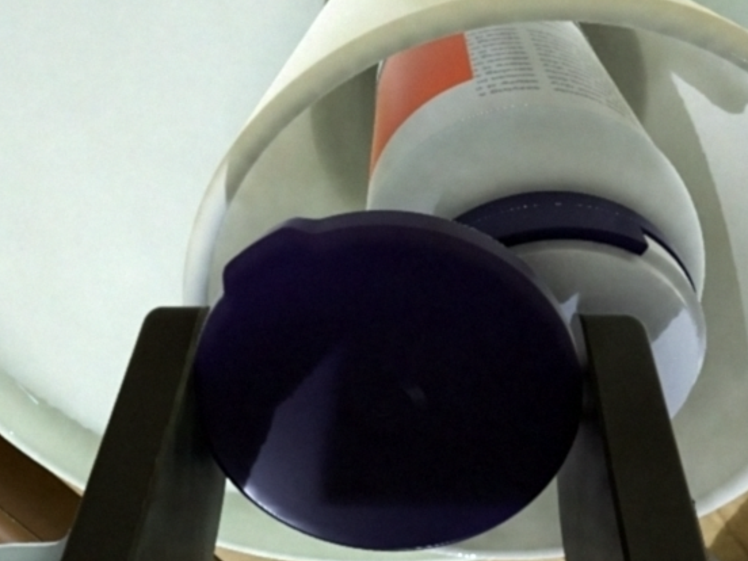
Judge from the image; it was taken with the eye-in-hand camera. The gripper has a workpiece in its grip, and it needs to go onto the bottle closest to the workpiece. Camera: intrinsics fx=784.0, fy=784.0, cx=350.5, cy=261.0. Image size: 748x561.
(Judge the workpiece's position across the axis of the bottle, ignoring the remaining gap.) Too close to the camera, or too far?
Too close.
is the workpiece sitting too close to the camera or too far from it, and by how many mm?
too close to the camera, 12.3 mm
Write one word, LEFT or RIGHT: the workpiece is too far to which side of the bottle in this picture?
LEFT
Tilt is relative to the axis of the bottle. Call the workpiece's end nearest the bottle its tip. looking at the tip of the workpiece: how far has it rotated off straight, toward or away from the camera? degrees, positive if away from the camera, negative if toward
+6.8°
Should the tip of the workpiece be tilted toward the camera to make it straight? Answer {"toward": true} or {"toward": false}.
{"toward": true}
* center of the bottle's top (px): x=549, y=373
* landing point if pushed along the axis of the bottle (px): x=385, y=304
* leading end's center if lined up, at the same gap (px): x=567, y=453
